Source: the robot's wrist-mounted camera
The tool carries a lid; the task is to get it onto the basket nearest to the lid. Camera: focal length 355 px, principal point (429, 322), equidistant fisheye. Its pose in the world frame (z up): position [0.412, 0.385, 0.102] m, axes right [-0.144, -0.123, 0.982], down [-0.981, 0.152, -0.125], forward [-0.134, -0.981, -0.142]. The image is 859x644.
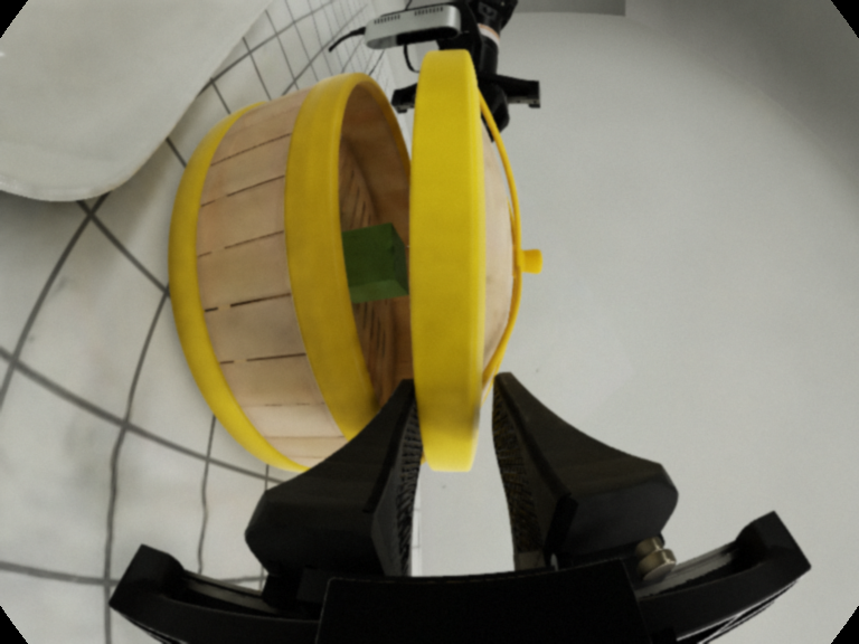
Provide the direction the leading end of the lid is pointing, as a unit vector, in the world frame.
[0.14, -0.01, -0.99]

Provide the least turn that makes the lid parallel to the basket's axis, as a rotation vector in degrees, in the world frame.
[1, 8, 0]

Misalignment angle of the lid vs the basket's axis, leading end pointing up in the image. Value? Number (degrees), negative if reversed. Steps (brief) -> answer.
Leading end at (445, 260)
50 mm back along its center line: (535, 261)
If it were straight, that would be at (534, 249)
The difference has a component of 12.3 px down in the image
At about 1.82 px/mm, that's 12.3 / 1.82 = 6.8 mm
Its tail end leans asin(6.8 / 50) = 8° that way, so its leading end points up in the image
Final answer: 8
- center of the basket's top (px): (411, 266)
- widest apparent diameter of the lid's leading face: 419 px
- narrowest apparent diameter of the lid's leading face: 53 px
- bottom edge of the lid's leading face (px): (445, 440)
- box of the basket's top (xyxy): [335, 72, 442, 462]
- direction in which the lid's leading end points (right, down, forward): [-0.99, -0.01, 0.14]
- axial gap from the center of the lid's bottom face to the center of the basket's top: 19.7 mm
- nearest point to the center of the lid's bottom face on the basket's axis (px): (445, 261)
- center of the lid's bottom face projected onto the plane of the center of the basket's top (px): (410, 266)
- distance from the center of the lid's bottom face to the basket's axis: 2.9 mm
